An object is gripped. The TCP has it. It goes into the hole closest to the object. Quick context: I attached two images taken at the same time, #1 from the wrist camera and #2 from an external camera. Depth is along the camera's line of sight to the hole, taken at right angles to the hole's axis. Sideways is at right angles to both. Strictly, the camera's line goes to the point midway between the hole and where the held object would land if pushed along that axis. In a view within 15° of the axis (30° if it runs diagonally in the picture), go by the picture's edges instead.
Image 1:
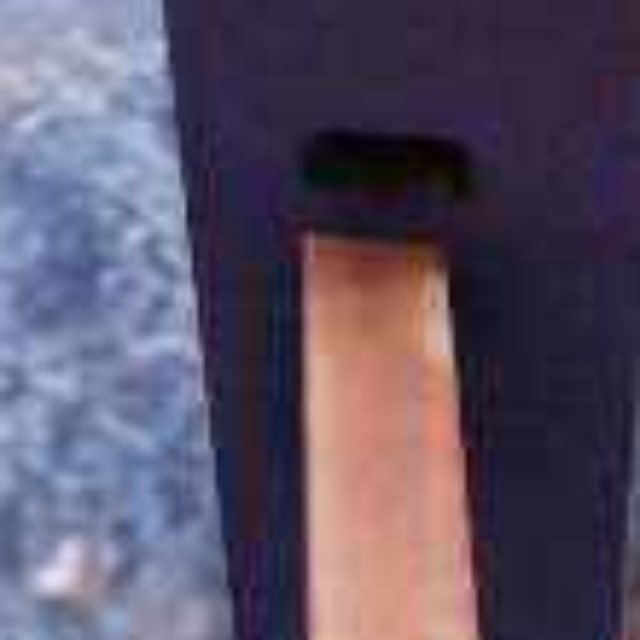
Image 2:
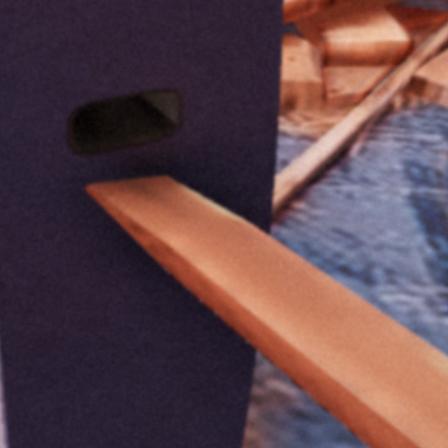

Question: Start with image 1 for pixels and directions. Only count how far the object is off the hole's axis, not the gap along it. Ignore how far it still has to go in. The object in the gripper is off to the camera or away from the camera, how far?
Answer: Away from the camera, 6.0 mm.

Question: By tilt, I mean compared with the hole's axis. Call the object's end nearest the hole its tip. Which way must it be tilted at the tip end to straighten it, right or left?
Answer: right

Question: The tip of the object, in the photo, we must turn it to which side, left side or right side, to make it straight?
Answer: right

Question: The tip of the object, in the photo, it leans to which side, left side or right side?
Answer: left

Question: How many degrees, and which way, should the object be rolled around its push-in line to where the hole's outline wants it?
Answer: 12° counterclockwise.

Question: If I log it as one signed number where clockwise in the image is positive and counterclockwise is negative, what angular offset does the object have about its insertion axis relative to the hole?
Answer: 12°
